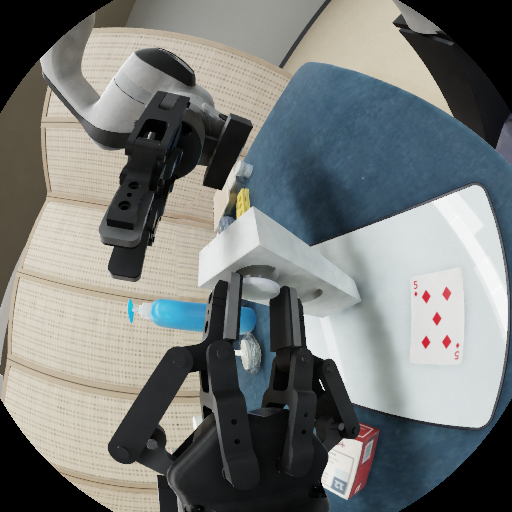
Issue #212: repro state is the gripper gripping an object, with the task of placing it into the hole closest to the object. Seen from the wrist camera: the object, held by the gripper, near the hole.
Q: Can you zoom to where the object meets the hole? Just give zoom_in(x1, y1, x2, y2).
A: zoom_in(200, 220, 300, 320)
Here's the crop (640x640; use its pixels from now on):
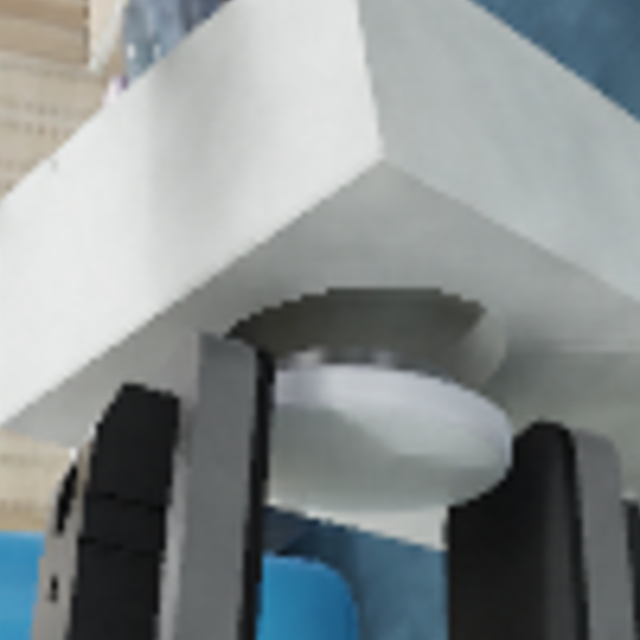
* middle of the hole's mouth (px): (354, 368)
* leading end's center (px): (358, 389)
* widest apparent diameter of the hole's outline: 307 px
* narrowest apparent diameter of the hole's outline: 146 px
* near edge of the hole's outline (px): (342, 288)
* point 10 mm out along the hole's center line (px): (366, 458)
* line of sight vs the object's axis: 67 degrees
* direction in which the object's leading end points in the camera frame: [0.05, -0.86, 0.50]
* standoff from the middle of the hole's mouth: 3.3 mm
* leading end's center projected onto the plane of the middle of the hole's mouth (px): (354, 360)
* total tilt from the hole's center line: 11 degrees
